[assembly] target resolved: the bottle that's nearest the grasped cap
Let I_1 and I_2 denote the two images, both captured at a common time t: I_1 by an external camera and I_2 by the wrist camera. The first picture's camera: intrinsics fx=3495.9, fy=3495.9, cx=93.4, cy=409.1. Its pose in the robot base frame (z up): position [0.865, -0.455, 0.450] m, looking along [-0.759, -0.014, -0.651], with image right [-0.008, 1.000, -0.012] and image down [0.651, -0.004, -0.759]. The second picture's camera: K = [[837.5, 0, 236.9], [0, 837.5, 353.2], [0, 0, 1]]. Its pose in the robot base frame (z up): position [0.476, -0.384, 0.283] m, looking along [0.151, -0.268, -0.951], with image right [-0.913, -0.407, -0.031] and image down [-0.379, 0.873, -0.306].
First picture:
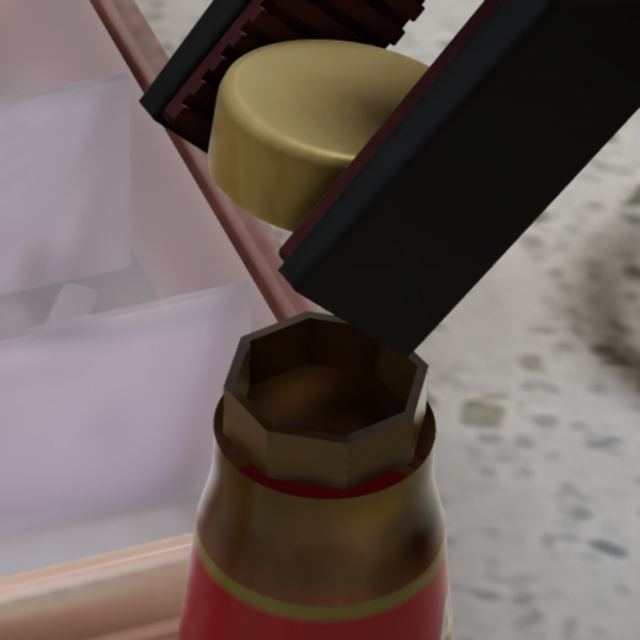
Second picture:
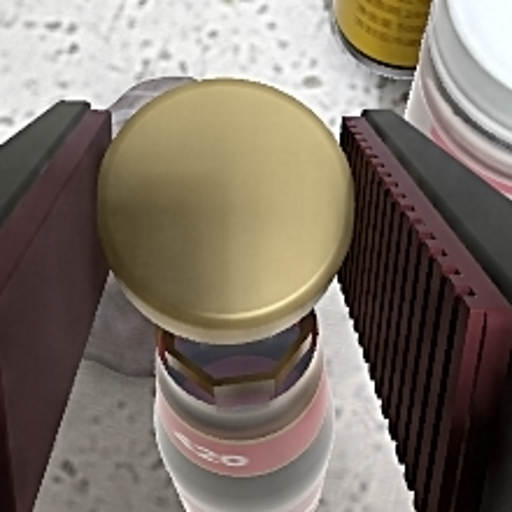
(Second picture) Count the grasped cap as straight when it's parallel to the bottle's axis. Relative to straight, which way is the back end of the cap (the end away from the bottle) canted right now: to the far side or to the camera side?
Camera side
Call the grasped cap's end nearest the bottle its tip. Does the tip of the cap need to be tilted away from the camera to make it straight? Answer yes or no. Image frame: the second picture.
no
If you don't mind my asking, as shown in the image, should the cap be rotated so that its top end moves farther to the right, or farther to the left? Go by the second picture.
Its top end should move 3° farther to the left.
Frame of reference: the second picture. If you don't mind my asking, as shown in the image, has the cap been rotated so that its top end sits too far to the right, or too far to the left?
Its top end sits 3° too far to the right.
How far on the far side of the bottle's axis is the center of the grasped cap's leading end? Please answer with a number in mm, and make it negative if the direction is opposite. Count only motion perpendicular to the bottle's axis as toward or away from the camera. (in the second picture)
0.1
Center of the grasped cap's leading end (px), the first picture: (334, 177)
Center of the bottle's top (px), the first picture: (326, 375)
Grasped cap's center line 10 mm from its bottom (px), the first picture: (346, 110)
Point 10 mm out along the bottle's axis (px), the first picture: (328, 318)
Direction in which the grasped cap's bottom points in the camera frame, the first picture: [-0.11, 0.83, 0.55]
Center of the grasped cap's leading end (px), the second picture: (224, 226)
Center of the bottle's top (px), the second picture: (234, 312)
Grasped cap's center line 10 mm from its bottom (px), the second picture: (225, 202)
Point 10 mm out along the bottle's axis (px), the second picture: (232, 291)
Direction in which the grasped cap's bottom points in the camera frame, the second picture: [-0.03, 0.15, 0.99]
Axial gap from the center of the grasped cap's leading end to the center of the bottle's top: 33.7 mm
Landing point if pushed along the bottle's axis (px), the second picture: (233, 312)
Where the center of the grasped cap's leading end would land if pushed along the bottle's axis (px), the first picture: (326, 377)
